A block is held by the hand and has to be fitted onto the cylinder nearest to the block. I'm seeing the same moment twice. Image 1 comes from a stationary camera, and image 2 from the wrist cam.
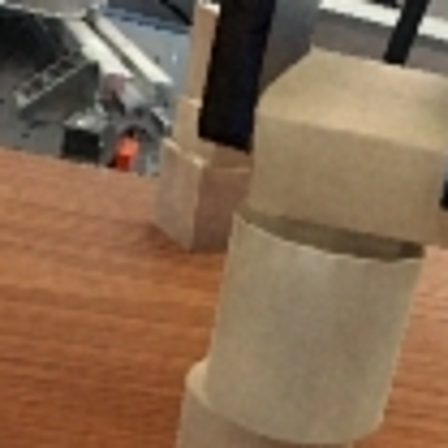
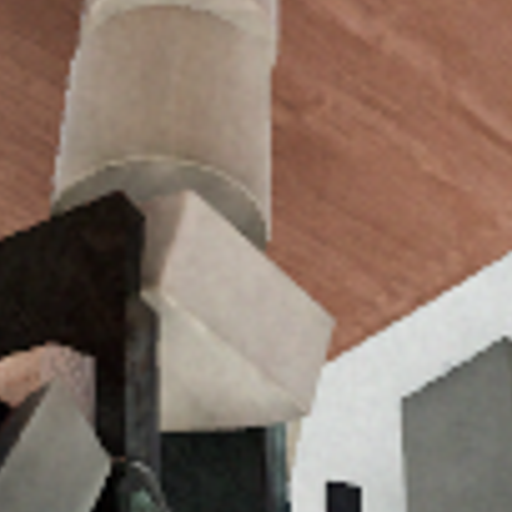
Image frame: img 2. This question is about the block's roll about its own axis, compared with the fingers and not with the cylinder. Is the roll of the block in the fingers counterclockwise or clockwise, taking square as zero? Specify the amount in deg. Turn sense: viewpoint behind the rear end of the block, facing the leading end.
counterclockwise, 10°
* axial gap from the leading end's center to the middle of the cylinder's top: 6.2 mm
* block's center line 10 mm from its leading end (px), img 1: (371, 124)
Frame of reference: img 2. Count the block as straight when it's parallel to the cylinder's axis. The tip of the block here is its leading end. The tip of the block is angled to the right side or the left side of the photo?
It is angled to the right side.
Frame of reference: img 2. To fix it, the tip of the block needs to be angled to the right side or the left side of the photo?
It needs to be angled to the left side.
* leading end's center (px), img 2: (180, 278)
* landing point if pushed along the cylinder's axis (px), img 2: (183, 241)
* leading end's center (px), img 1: (361, 187)
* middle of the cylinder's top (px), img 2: (158, 236)
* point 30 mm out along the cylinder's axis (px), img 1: (378, 19)
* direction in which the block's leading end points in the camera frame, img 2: [0.29, -0.75, 0.60]
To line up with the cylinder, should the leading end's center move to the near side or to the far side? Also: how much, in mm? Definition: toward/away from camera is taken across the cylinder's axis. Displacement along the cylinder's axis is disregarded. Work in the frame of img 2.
near side, 0.6 mm
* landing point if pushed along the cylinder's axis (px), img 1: (352, 226)
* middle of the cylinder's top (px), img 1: (334, 225)
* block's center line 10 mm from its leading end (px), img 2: (159, 344)
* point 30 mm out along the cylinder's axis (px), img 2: (142, 433)
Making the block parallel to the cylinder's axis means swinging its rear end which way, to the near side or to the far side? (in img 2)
near side
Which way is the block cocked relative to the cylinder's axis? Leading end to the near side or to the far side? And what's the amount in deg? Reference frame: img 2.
near side, 7°
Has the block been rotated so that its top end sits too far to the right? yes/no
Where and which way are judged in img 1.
no
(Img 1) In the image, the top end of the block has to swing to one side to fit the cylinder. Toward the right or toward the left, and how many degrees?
Toward the right, 3°
